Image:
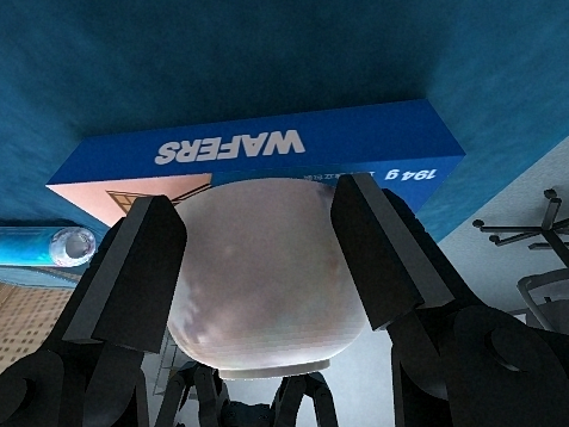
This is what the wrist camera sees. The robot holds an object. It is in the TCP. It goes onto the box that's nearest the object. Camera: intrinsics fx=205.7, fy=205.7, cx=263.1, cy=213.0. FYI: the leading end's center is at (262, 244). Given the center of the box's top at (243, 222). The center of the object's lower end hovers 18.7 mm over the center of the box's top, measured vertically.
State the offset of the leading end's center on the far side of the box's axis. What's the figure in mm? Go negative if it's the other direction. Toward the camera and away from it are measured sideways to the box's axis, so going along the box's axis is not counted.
-8

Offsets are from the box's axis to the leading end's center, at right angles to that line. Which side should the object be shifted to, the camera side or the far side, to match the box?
The far side, 8 mm.
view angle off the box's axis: 60.1°
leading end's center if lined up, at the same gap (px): (240, 248)
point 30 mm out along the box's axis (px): (238, 265)
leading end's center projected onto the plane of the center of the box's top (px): (264, 218)

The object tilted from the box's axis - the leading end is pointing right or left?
left

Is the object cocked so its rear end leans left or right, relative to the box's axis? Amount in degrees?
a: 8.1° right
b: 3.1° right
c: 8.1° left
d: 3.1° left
a
